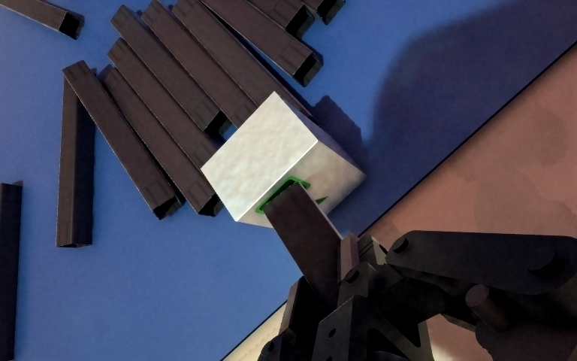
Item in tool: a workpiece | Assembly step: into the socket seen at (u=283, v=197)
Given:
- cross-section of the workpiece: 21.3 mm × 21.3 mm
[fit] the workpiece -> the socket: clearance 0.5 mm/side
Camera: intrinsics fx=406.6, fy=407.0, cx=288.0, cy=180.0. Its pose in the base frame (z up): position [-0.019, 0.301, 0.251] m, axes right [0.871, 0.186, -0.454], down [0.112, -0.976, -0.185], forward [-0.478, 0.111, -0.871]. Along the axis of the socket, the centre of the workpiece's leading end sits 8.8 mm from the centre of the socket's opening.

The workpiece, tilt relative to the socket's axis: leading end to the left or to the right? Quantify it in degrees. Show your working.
Leading end at (287, 202)
30 mm back along its center line: (321, 251)
If it were straight, that would be at (325, 251)
The difference has a component of 2.8 px to the left
At about 2.29 px/mm, that's 2.8 / 2.29 = 1.2 mm
Its back end leans asin(1.2 / 30) = 2° that way, so its leading end points to the right
So: 2° right

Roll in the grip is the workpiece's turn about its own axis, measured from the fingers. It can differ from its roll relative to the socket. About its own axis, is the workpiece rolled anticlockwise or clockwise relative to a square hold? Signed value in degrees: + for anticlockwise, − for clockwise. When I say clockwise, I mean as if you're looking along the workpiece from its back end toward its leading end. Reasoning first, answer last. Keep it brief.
Across its leading end, its midline runs from (269, 216) to (305, 188)
Square in the fingers, that would run from (272, 217) to (302, 186)
So it's rolled about 14° clockwise
So: -14

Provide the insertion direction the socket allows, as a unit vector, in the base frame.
[-0.77, 0.63, 0.00]

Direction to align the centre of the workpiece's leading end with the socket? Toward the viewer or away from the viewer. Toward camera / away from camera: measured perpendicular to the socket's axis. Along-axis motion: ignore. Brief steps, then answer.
Leading end at (287, 202), socket at (283, 197)
Gap along the axis ≈ 8.8 mm
Pushed straight in, it lands at (277, 189)
Its miss has a component of 10.9 px toward the viewer
Scale that way ≈ 0.86 px/mm
Offset = 10.9 / 0.86 = 12.7 mm
So: Away

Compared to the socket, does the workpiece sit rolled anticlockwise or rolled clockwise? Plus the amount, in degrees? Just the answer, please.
10° clockwise

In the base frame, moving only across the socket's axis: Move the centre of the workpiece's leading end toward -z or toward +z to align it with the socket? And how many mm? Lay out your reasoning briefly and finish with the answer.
Move to the right ≈ 0.0 mm, along [0.61, 0.74, -0.28]
Move away from the viewer ≈ 12.6 mm, along [-0.18, -0.22, -0.96]
z: 0.0 × -0.28 + 12.6 × -0.96 = -12.1 mm
So: 12.1 mm -z

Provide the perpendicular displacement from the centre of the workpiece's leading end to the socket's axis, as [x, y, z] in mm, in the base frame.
[-2.2, -2.7, -12.1]

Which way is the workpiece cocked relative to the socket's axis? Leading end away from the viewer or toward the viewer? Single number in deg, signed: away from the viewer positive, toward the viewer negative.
6

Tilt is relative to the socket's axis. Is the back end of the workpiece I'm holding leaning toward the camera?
Yes.

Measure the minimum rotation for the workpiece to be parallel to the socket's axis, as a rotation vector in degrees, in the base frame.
[4, 5, 1]

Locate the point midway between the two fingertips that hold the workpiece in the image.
(338, 282)

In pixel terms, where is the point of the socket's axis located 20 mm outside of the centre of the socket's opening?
(306, 227)

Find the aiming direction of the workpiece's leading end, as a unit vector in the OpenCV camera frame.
[-0.50, -0.69, 0.53]
